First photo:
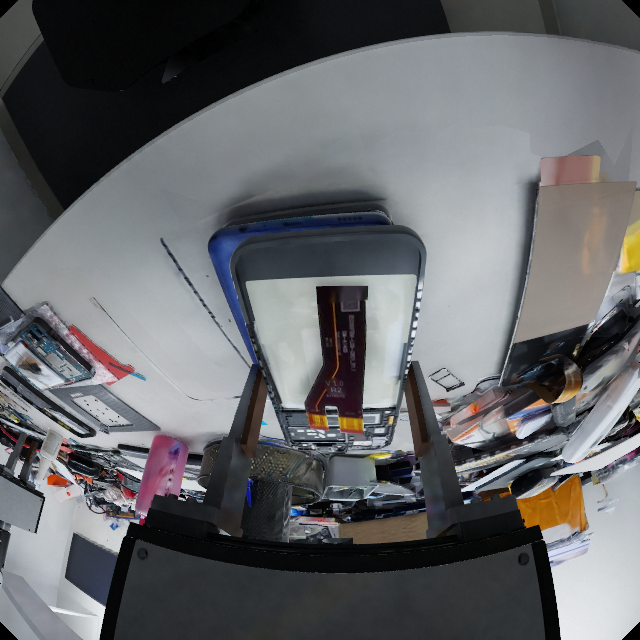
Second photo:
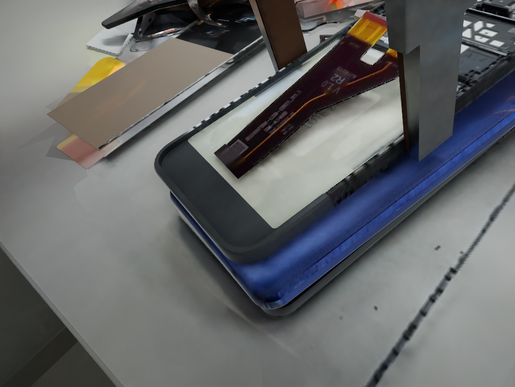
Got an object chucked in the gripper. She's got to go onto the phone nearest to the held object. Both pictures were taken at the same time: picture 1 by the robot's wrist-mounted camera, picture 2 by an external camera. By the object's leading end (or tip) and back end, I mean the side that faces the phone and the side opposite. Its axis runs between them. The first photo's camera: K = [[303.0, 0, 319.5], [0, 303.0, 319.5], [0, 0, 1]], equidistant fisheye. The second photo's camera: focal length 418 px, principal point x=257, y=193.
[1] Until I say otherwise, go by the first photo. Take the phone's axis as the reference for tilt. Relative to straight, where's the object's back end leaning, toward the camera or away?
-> It's leaning toward the camera.
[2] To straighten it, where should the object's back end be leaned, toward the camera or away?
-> It should be leaned away from the camera.
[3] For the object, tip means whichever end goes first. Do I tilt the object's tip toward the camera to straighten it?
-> Yes.
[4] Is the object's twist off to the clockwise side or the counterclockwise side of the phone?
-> clockwise
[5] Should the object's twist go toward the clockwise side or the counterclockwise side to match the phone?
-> counterclockwise
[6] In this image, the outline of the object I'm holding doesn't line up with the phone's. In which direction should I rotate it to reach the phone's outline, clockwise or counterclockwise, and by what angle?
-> Counterclockwise, 1.6°.
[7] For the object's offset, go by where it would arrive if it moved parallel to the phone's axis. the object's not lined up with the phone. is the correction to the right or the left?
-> to the left
